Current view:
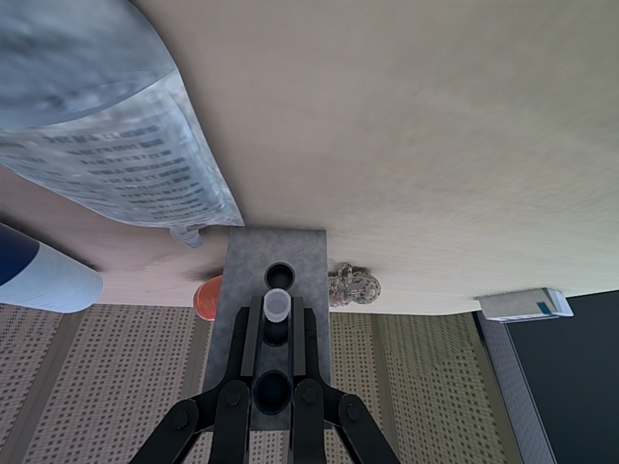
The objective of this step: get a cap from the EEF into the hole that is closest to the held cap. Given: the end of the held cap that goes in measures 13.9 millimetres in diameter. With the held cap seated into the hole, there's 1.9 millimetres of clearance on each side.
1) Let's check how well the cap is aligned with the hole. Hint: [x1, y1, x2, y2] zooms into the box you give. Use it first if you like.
[200, 270, 320, 390]
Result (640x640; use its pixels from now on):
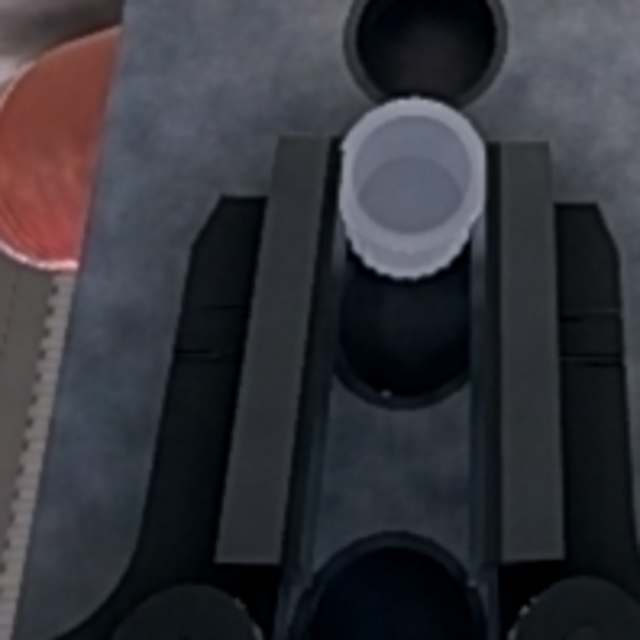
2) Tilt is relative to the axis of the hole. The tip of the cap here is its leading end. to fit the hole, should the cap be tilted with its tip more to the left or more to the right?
right
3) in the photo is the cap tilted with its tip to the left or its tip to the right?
left
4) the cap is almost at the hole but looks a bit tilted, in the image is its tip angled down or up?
its tip is angled down.
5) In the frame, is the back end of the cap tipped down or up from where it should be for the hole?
up
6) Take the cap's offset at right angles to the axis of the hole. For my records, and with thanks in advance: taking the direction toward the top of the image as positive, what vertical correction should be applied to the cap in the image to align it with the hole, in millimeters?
-9 mm
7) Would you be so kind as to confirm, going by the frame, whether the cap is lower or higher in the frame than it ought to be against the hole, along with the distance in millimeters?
Higher, 9 mm
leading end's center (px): [409, 213]
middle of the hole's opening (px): [408, 310]
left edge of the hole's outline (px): [329, 309]
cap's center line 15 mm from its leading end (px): [411, 178]
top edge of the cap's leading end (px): [413, 150]
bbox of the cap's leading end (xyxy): [344, 150, 473, 280]
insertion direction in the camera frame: [-0.08, 0.45, 0.89]
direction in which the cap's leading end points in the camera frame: [-0.14, 0.53, 0.84]
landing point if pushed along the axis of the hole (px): [413, 225]
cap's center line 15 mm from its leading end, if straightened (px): [401, 192]
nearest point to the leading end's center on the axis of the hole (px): [404, 303]
